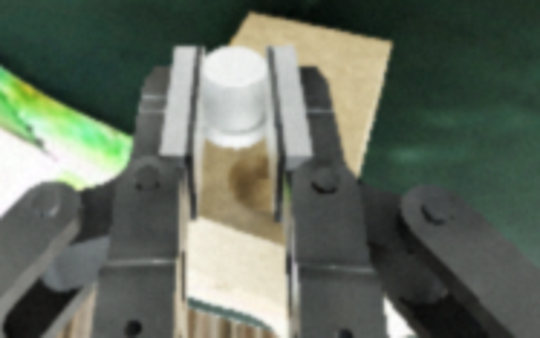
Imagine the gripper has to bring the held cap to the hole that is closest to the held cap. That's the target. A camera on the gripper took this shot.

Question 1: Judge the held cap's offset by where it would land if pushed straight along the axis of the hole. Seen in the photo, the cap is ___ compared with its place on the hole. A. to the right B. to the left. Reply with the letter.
B
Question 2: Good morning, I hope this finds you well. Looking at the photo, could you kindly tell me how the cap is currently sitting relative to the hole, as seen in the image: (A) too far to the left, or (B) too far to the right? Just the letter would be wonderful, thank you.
A
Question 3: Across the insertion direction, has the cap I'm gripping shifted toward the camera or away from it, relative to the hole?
It has shifted toward the camera.
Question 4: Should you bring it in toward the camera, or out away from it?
Out away from it
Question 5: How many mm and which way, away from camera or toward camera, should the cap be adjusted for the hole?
2.9 mm away from the camera.
